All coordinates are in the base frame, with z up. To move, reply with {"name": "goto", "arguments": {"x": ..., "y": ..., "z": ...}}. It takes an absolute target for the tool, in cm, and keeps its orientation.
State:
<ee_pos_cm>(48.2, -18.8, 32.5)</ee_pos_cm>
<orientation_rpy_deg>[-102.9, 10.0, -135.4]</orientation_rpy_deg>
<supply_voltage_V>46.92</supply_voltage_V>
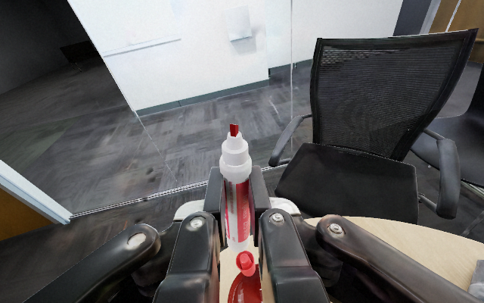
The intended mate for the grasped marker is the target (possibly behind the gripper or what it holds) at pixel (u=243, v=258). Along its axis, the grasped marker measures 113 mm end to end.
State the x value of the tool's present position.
48.2
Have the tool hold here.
{"name": "goto", "arguments": {"x": 48.2, "y": -18.8, "z": 32.5}}
